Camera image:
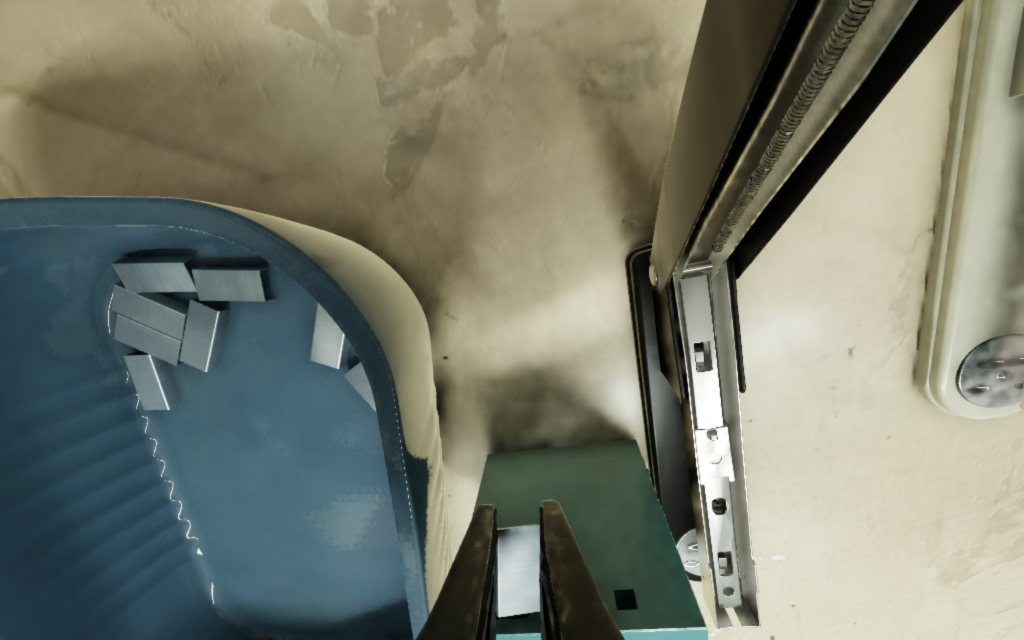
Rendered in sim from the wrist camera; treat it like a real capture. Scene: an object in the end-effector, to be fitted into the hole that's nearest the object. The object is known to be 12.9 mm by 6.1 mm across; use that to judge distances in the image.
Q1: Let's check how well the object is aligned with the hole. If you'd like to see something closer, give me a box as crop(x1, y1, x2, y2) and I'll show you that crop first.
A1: crop(430, 470, 600, 640)
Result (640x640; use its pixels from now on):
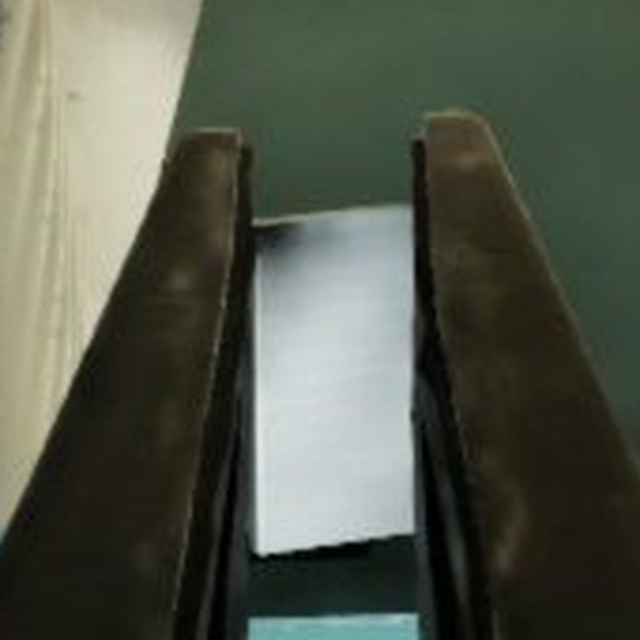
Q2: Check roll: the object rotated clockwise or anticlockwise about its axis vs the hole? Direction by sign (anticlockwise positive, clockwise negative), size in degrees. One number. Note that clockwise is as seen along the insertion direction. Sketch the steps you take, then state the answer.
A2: Across its leading end, its midline runs from x=246, y=512 to x=428, y=486
Matched to the hole, that would run from x=247, y=491 to x=430, y=507
So it's rolled about 14° anticlockwise
=> 14
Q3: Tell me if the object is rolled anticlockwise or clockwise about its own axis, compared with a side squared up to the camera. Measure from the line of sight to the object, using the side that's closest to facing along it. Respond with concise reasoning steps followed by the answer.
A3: Across its leading end, its midline runs from x=246, y=512 to x=428, y=486
Square to the camera, that would run from x=246, y=498 to x=430, y=500
So it's rolled about 9° anticlockwise
=> Anticlockwise
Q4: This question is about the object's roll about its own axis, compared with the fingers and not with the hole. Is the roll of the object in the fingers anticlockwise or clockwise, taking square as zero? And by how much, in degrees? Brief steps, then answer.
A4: Across its leading end, its midline runs from x=246, y=512 to x=428, y=486
Square in the fingers, that would run from x=246, y=499 to x=430, y=499
So it's rolled about 9° anticlockwise
=> 9° anticlockwise
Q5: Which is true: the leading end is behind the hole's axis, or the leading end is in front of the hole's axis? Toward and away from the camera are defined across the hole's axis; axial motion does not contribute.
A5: In front
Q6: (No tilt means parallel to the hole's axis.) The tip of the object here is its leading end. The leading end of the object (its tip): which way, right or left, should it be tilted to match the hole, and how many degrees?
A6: Right, 10°
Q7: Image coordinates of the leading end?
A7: x=338, y=499
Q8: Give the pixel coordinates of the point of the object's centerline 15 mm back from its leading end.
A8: x=337, y=323
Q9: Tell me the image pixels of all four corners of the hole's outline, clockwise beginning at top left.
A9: x=191, y=462, x=377, y=453, x=372, y=558, x=173, y=566
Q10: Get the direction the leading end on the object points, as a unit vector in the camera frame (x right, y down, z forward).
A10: [0.01, 0.97, 0.24]
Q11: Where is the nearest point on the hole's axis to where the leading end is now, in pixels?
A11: x=270, y=475
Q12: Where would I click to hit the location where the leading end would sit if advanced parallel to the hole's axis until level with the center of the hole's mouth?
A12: x=346, y=532
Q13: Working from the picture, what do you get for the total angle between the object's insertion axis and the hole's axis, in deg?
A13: 10
